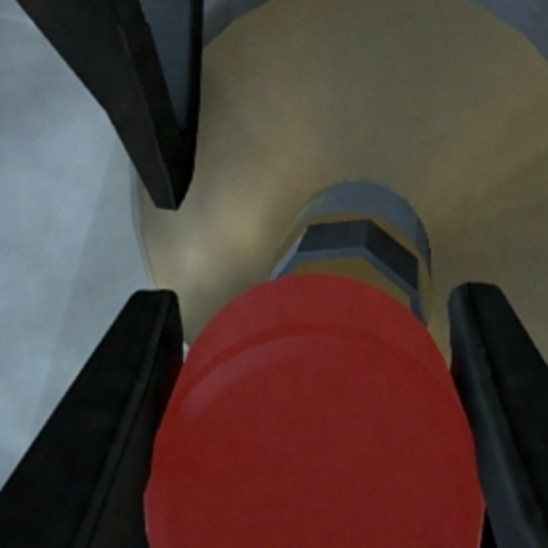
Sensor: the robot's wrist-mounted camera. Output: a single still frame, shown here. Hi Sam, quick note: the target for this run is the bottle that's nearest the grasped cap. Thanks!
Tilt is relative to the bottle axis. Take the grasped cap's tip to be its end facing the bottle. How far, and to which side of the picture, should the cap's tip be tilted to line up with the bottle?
6° to the right
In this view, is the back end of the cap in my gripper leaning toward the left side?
No
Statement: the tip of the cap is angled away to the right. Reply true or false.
false
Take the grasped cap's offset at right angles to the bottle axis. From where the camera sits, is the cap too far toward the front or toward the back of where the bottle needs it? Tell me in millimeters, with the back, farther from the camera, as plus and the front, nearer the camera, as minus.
-2.9 mm
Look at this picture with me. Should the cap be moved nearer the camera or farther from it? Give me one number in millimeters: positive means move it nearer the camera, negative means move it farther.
-2.9 mm
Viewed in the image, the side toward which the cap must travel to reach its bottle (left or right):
Right
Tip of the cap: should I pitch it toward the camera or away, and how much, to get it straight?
Toward, 3°
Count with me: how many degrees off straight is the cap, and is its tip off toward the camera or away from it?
3 degrees, away from the camera.
